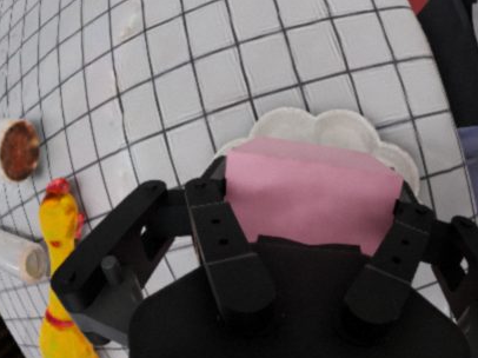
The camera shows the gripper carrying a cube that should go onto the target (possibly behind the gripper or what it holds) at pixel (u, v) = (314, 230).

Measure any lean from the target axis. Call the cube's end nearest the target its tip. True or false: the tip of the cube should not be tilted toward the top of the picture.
True
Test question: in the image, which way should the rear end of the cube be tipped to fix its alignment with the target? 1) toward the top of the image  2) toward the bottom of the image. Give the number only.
1
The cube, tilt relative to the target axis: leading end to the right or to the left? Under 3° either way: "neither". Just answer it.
neither
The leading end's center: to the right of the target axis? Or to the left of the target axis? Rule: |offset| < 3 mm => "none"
Left
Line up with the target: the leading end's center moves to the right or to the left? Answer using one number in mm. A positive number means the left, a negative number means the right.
-5.6
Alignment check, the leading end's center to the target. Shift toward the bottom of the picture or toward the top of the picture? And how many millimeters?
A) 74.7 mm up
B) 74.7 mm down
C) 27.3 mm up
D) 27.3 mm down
D
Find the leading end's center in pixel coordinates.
(305, 196)
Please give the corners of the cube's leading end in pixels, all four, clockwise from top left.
(258, 135), (368, 152), (348, 251), (248, 237)
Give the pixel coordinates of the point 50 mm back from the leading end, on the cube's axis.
(303, 227)
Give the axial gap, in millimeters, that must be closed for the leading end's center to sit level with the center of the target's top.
Hard to tell from this far: probably 8 to 30 mm. A closer look would settle it.
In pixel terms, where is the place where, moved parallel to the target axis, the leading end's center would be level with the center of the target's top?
(305, 193)
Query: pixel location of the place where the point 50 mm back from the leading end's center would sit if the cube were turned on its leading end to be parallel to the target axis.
(304, 214)
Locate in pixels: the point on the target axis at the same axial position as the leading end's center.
(314, 237)
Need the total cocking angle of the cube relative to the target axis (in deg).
7.2°
